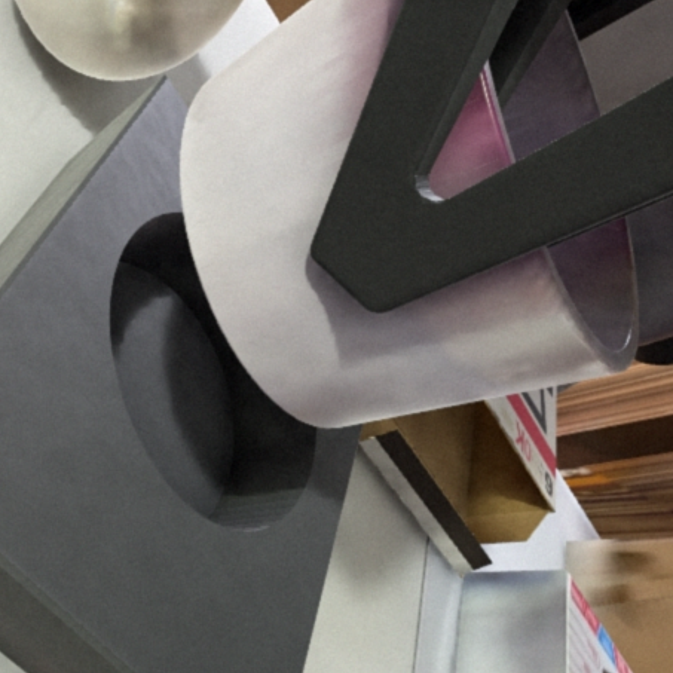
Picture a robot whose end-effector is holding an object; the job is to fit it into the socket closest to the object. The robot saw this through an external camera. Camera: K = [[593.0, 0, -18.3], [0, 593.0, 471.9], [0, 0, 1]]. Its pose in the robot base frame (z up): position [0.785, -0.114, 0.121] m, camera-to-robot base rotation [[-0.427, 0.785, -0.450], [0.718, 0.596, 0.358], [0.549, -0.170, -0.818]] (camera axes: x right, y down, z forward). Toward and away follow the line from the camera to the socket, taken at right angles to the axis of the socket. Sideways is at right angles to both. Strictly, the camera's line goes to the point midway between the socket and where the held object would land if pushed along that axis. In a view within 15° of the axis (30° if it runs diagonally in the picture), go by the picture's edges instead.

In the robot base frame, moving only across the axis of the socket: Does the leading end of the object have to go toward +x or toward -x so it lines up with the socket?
+x
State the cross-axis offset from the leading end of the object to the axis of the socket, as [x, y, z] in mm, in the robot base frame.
[13.6, 13.8, 0.0]
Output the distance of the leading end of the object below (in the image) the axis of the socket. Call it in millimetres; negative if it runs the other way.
-19
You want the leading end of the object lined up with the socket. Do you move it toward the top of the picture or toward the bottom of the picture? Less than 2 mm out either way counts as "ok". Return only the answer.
Down
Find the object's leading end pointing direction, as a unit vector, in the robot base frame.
[-0.02, -0.02, -1.00]
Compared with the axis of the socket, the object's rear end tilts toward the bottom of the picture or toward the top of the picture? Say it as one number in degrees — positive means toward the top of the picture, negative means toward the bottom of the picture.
-1.6
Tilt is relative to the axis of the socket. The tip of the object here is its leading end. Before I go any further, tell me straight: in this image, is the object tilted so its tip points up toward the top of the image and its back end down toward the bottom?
Yes
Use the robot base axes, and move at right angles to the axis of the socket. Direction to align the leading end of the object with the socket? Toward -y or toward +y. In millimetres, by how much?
14 mm +y
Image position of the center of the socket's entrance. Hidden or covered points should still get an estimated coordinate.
(227, 368)
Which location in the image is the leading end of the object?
(296, 250)
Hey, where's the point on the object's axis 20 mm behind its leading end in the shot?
(400, 204)
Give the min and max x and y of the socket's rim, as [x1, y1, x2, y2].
[109, 213, 316, 530]
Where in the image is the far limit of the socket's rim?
(298, 332)
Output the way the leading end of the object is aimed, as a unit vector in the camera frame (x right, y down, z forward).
[-0.55, 0.14, 0.82]
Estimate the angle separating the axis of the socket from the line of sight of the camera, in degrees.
59.2
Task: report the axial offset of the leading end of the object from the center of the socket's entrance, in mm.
22
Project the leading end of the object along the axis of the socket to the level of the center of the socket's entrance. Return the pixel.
(209, 293)
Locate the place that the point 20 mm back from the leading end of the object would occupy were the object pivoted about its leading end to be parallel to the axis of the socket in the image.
(399, 201)
